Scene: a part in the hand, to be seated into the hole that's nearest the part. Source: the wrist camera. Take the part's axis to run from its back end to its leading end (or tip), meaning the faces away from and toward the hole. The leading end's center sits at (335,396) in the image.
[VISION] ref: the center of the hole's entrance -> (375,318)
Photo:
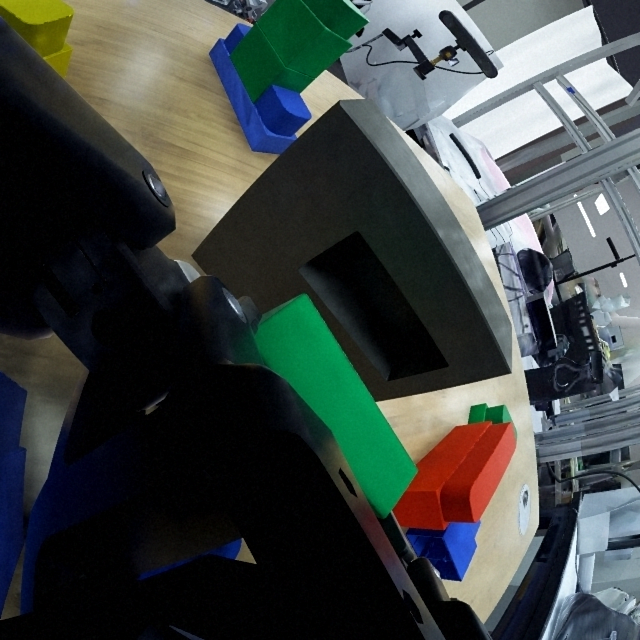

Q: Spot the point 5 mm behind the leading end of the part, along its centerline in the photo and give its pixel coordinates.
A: (324,407)
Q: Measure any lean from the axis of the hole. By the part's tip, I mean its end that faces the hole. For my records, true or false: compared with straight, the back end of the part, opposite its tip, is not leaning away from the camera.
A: False
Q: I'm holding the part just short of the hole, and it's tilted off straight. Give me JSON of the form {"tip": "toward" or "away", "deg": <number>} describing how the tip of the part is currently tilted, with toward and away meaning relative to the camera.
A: {"tip": "toward", "deg": 3}
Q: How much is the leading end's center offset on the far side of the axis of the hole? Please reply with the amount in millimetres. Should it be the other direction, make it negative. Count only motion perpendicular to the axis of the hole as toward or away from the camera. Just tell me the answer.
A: -0.5
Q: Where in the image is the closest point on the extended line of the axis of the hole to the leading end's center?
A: (333,396)
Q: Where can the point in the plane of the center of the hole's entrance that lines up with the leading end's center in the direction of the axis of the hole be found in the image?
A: (376,317)
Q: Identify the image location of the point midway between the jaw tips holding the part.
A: (291,416)
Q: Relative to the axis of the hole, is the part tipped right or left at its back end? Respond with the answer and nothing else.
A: left
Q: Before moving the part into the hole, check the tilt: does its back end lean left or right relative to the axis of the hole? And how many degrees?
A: 13° left
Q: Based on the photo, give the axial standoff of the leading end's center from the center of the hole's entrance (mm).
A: 39.5
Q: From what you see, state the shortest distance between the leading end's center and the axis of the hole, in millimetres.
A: 0.7
